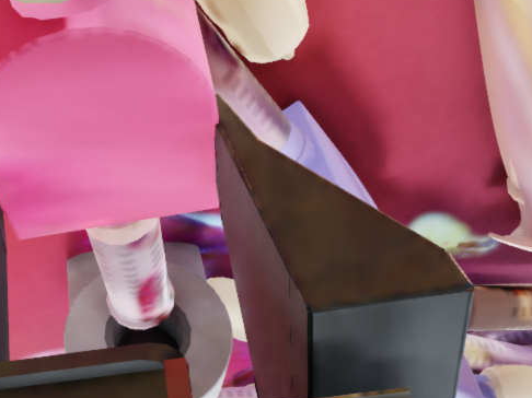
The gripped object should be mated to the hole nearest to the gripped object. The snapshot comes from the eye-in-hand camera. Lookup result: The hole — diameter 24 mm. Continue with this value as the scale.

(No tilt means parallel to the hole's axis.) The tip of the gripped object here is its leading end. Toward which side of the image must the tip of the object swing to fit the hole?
Left

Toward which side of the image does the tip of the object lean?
Right

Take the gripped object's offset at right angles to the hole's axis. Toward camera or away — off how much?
11.7 mm away from the camera.

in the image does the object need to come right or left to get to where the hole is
right
